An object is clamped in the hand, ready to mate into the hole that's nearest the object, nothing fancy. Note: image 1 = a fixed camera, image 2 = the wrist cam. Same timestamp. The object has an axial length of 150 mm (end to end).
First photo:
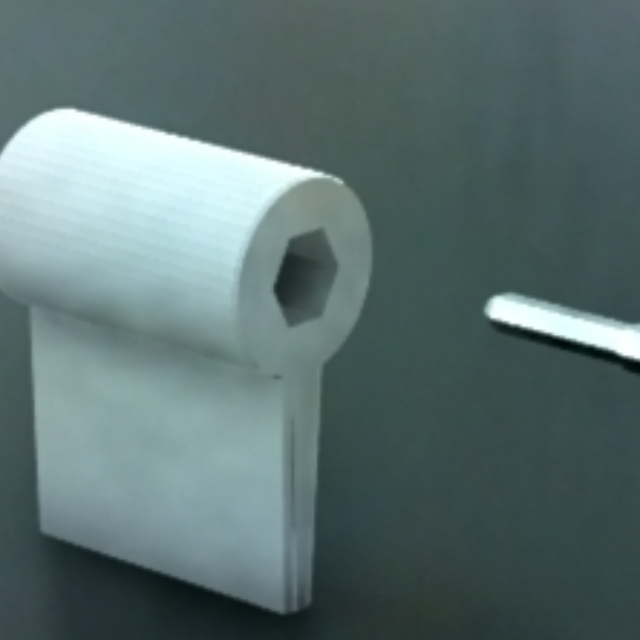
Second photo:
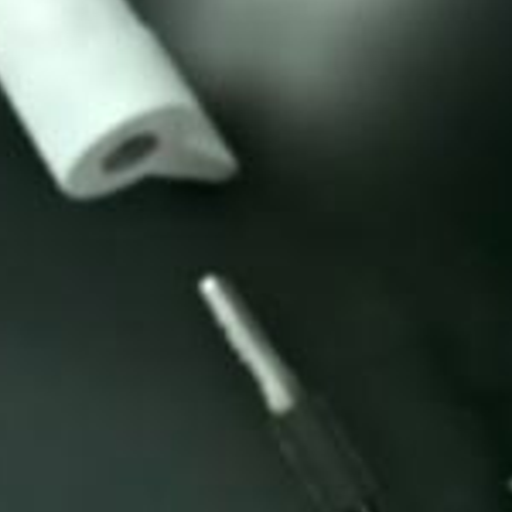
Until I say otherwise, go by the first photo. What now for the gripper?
It's lined up and straight, so slide it straight in.
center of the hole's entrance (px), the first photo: (305, 277)
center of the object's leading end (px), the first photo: (492, 309)
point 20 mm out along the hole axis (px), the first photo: (464, 321)
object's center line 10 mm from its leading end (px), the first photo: (576, 332)
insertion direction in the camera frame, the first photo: [-0.77, -0.21, 0.60]
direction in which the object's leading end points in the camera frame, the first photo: [-0.77, -0.21, 0.60]
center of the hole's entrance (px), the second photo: (131, 152)
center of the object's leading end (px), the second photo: (210, 280)
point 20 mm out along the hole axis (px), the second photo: (201, 266)
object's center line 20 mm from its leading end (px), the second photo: (288, 406)
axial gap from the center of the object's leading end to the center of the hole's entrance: 22.8 mm
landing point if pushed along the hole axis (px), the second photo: (129, 148)
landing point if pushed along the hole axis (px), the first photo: (310, 260)
